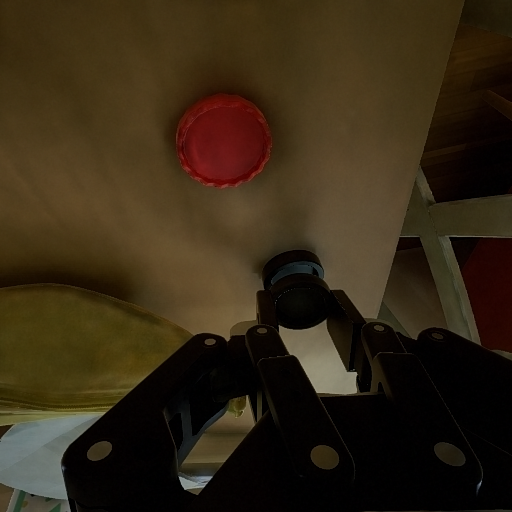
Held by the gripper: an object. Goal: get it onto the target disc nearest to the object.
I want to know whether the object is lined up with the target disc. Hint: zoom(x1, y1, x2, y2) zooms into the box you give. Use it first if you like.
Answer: zoom(230, 240, 330, 340)
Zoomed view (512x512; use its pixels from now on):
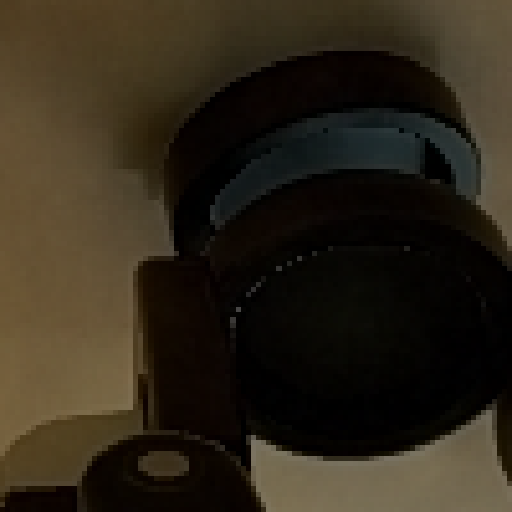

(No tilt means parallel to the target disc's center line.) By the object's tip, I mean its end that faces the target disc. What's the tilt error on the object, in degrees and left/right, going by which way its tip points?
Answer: 6° right

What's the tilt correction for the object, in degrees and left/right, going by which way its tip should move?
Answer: 6° left

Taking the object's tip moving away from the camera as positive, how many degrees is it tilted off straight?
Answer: 15°

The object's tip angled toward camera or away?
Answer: away

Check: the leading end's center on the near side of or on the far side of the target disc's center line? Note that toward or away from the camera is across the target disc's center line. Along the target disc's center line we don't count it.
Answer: far side

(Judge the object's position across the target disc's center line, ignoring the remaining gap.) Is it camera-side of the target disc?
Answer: No.
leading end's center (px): [351, 292]
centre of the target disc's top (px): [329, 211]
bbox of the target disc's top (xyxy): [173, 104, 483, 306]
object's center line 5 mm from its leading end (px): [357, 328]
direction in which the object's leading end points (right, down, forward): [-0.01, -0.58, 0.82]
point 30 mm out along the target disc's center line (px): [416, 479]
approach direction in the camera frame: [-0.18, -0.73, 0.66]
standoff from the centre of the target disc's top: 7.7 mm
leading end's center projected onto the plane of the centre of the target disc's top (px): [331, 230]
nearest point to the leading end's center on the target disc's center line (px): [349, 274]
